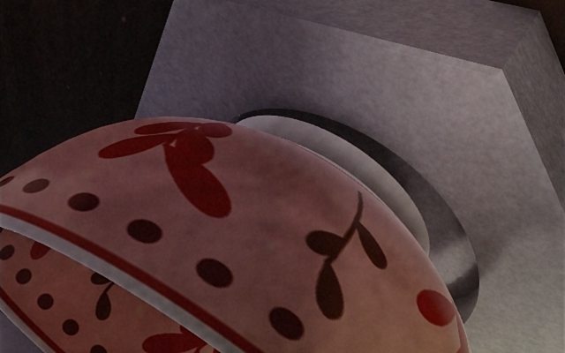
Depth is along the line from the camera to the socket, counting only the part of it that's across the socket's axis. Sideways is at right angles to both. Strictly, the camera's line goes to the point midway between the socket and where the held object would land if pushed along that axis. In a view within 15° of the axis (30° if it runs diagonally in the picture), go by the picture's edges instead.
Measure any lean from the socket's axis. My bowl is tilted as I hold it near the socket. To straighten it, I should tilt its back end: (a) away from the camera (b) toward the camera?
b

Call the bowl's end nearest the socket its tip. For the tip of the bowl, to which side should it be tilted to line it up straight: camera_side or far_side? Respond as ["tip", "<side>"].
["tip", "far_side"]

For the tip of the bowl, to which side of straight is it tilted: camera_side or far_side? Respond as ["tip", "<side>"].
["tip", "camera_side"]

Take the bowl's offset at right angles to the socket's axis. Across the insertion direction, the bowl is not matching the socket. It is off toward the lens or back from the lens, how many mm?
Toward the lens, 15.2 mm.

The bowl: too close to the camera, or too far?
Too close

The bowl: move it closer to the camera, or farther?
Farther
